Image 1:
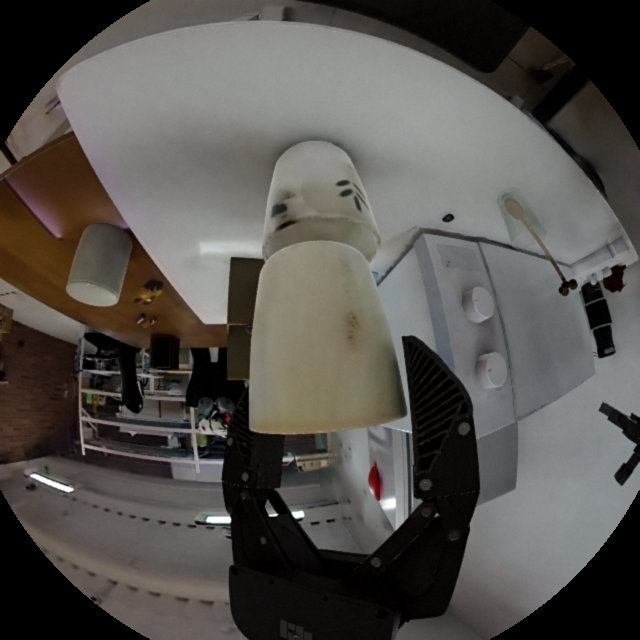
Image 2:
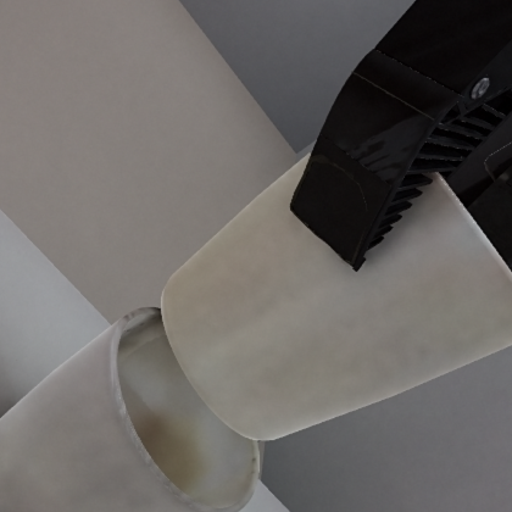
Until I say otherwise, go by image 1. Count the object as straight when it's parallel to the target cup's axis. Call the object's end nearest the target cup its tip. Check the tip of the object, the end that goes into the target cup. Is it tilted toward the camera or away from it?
Away from it

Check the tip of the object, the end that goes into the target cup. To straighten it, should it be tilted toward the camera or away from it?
Toward the camera

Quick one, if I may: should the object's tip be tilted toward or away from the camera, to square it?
Toward

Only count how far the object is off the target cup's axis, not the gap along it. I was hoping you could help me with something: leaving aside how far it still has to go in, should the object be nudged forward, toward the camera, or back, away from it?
back

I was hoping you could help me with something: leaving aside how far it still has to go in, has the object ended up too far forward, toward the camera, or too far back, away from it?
forward

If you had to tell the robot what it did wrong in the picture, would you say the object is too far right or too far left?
I'd say it's too far left.
